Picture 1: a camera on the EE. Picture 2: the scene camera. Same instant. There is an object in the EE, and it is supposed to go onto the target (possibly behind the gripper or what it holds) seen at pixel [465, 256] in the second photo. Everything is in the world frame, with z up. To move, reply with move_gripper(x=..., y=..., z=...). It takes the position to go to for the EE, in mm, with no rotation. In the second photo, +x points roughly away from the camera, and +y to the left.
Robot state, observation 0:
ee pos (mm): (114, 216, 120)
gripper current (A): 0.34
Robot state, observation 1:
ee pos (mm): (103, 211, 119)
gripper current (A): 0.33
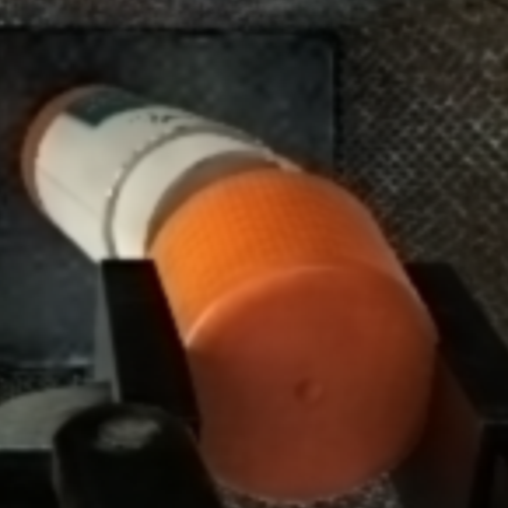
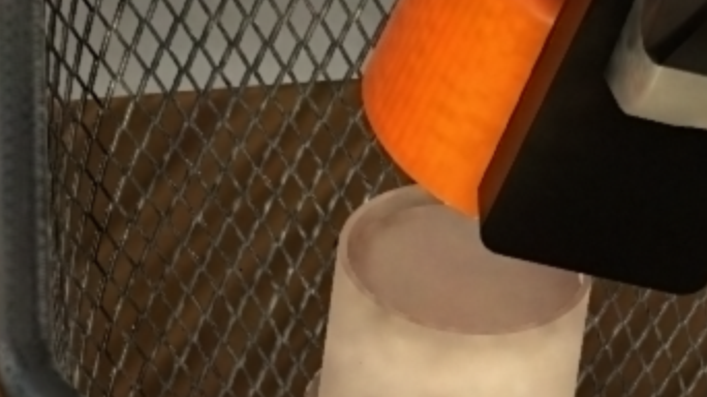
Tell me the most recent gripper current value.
0.33 A
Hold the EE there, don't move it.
move_gripper(x=103, y=211, z=119)
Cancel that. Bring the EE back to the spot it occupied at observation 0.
move_gripper(x=114, y=216, z=120)
